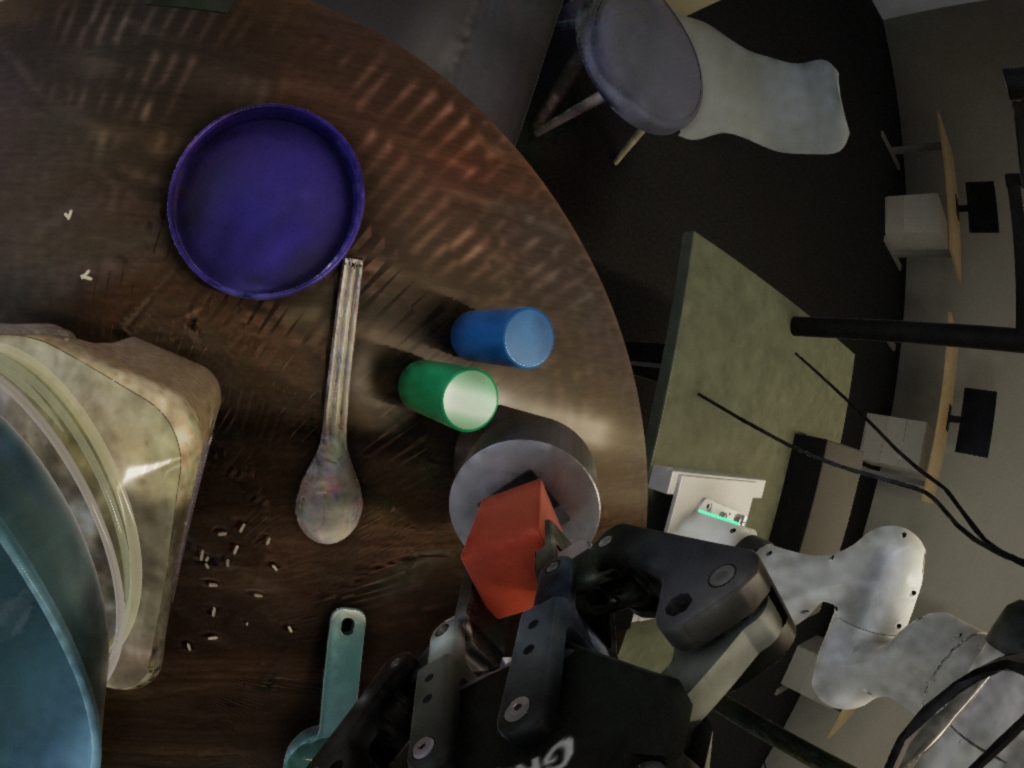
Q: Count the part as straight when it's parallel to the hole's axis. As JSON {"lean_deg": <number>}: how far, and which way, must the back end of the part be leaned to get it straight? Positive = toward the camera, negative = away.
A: {"lean_deg": -6}

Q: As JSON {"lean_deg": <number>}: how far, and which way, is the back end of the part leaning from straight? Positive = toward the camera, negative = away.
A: {"lean_deg": 6}

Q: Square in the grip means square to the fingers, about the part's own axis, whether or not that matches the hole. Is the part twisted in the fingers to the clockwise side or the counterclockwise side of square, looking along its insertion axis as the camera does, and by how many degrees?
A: the clockwise side, 14 degrees

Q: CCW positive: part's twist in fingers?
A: -14°

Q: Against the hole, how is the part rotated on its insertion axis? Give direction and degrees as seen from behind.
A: Clockwise 15°
